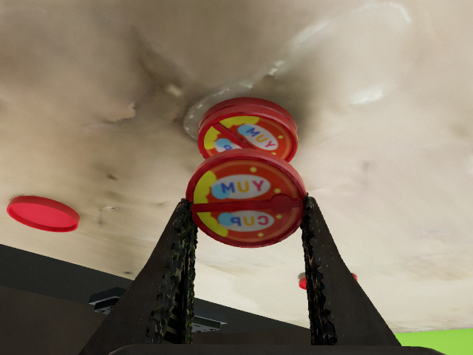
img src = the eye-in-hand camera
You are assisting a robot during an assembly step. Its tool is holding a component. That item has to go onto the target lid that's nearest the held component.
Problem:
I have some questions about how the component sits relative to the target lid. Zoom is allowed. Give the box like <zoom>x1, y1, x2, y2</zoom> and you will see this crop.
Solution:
<zoom>50, 0, 330, 280</zoom>
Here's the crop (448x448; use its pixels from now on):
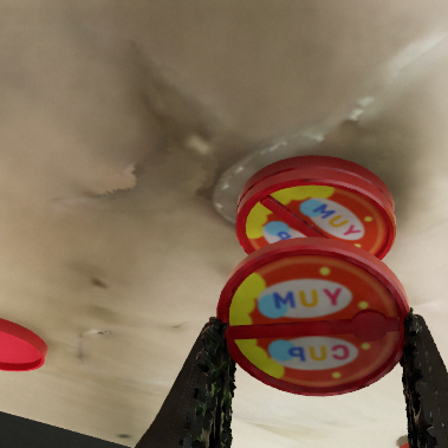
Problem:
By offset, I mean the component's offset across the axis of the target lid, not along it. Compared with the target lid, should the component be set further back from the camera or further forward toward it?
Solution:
Further back
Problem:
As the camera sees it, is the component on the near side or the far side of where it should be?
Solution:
the near side
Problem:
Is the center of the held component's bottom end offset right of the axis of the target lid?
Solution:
yes
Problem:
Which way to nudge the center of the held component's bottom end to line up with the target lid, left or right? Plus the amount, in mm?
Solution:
0.6 mm left
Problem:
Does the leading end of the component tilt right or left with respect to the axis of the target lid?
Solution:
right
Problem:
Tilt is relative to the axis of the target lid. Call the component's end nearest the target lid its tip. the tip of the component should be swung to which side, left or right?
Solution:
left
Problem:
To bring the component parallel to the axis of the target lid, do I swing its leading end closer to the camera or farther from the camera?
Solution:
closer
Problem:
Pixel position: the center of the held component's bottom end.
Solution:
(313, 319)
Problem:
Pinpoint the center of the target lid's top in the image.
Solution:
(315, 237)
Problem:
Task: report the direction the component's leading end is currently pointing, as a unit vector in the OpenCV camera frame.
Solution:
[0.09, -0.58, 0.81]
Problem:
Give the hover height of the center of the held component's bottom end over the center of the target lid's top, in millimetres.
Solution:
34.9
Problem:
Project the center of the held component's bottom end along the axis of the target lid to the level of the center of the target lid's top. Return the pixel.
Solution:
(318, 217)
